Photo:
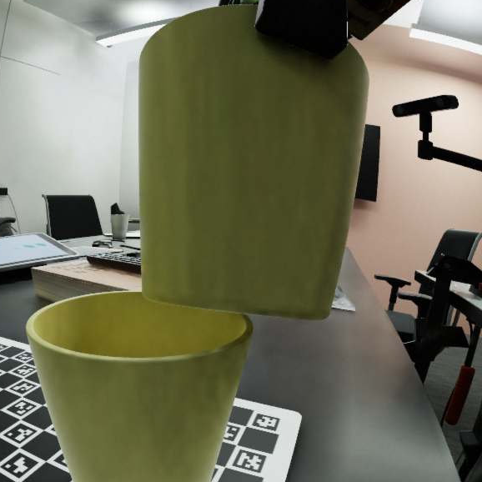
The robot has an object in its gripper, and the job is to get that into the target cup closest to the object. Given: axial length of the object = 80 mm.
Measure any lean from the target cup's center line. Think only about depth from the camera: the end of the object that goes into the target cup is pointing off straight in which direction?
Toward the camera
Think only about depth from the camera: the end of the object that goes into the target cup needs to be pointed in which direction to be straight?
Away from the camera
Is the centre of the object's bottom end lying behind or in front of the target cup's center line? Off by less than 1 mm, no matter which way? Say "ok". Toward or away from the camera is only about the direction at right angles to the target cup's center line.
in front
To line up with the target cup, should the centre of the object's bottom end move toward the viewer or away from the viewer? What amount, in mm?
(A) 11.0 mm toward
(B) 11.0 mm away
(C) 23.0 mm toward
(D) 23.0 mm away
B
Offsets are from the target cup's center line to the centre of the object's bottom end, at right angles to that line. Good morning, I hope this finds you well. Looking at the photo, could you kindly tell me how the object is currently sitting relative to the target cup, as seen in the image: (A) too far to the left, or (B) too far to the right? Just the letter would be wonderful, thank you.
B
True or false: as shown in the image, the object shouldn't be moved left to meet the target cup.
False
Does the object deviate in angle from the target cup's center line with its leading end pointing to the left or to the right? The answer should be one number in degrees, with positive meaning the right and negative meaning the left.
-2.7
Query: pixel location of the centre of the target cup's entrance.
x=139, y=315
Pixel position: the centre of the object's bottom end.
x=235, y=308
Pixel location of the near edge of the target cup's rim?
x=120, y=356
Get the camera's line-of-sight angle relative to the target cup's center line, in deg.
73.4°
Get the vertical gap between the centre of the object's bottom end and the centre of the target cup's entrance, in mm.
7.0 mm
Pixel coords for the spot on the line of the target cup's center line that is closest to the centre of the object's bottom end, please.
x=139, y=295
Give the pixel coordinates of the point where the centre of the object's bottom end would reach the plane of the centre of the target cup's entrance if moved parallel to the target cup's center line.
x=233, y=329
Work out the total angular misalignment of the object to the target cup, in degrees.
12.3°
